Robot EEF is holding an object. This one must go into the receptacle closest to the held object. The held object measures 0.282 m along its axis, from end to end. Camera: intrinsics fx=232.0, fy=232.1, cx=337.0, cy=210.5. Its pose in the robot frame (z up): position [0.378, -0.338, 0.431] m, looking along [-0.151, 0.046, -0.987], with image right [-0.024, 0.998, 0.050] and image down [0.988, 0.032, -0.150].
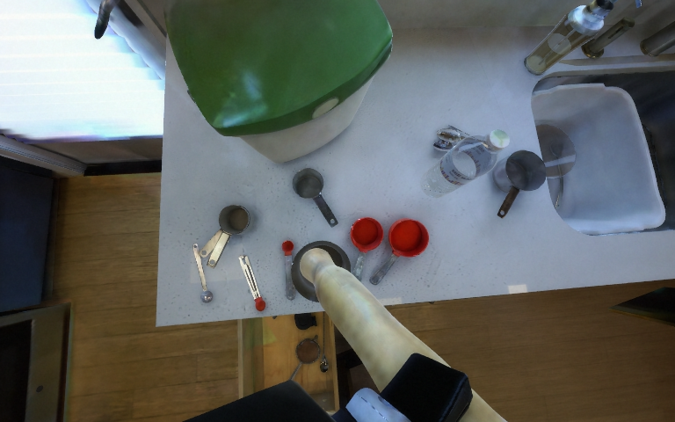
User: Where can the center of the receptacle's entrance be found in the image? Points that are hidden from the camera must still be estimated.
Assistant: (321, 271)
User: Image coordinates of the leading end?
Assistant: (315, 264)
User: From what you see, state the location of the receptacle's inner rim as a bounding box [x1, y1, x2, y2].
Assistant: [292, 241, 350, 301]
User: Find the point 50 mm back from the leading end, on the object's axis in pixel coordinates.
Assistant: (325, 275)
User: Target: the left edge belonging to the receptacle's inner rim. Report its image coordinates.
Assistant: (291, 271)
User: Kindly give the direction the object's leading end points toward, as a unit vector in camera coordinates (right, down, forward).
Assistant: [-0.29, -0.02, 0.96]
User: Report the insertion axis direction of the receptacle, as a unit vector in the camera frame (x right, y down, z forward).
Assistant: [-0.05, 0.15, 0.99]
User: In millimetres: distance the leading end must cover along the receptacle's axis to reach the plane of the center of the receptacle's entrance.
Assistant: Can't tell exactly when looking along the axis: about 0 to 17 mm. A side view would help.
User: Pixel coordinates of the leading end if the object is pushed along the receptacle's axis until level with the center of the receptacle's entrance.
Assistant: (316, 263)
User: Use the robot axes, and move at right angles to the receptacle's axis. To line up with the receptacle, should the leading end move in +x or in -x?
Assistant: +x
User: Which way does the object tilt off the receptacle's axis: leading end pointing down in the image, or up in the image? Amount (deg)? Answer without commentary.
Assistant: Up, 10°
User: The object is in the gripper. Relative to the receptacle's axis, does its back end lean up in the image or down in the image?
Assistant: Down
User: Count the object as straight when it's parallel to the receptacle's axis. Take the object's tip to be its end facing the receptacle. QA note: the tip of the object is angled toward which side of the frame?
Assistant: Left
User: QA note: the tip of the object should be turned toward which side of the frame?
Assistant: Right
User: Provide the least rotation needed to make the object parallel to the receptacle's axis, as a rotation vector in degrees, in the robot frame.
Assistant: [15, -9, 0]
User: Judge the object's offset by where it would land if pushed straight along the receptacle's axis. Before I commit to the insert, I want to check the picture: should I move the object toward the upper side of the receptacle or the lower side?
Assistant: Move it toward the lower side in the picture.
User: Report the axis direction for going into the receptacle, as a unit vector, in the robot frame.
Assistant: [0.00, 0.00, -1.00]
